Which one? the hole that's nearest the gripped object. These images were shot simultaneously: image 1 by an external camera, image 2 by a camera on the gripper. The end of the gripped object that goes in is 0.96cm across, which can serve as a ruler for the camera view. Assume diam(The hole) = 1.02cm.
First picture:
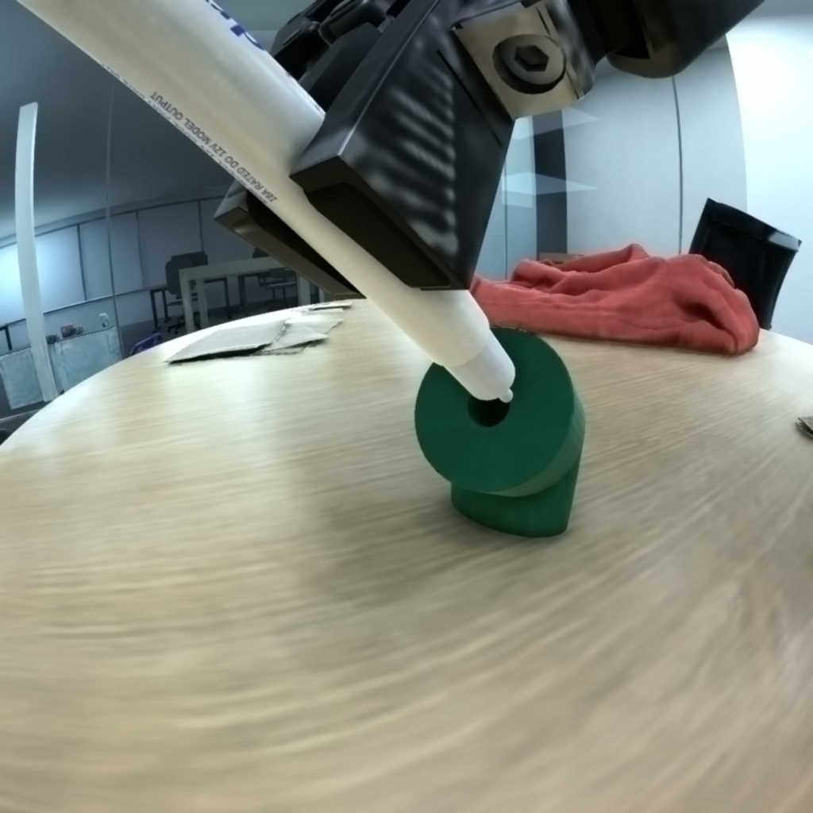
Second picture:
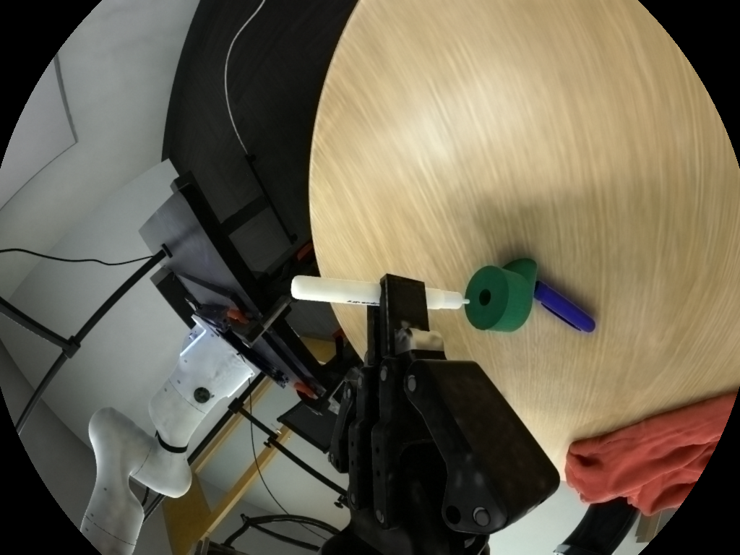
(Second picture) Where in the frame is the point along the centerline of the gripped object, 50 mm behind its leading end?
(399, 296)

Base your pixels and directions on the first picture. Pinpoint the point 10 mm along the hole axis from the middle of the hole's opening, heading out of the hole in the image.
(471, 392)

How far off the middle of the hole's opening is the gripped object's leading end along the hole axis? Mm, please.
7 mm

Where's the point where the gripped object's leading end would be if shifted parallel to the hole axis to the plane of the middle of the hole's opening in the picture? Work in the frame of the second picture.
(477, 303)

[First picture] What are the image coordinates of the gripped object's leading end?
(508, 398)

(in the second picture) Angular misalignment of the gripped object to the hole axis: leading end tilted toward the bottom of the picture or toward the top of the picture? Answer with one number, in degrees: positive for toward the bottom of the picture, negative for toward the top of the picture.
-4

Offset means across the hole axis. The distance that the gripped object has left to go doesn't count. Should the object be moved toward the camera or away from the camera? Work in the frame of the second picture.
toward the camera

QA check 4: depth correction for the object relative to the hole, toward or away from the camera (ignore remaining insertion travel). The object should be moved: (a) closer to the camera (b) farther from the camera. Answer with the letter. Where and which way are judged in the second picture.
a

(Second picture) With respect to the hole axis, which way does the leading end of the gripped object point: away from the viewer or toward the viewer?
away

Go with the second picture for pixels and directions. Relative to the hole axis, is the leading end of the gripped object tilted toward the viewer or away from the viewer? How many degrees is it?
away, 7 deg

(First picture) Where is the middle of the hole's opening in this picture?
(488, 404)

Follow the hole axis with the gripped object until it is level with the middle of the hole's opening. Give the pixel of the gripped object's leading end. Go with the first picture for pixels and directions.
(517, 406)

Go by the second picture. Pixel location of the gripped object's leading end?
(469, 301)

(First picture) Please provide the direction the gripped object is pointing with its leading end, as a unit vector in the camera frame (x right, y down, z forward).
[0.52, 0.37, 0.77]

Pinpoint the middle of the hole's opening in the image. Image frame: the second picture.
(484, 297)

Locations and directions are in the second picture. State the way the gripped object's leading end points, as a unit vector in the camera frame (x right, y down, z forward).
[0.90, 0.10, 0.43]

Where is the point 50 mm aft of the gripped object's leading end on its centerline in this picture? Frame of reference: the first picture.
(360, 227)
